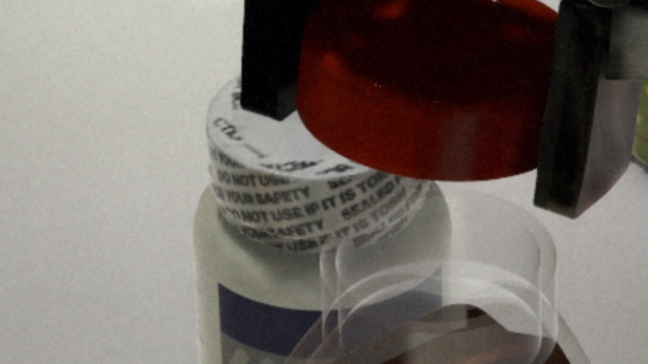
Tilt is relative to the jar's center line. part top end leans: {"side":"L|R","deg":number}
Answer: {"side":"R","deg":7}

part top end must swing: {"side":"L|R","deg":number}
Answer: {"side":"L","deg":7}

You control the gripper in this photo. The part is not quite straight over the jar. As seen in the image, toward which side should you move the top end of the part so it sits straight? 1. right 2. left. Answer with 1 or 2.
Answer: 2

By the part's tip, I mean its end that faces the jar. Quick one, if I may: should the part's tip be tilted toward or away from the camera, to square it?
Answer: Away

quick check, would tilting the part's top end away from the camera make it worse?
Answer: yes
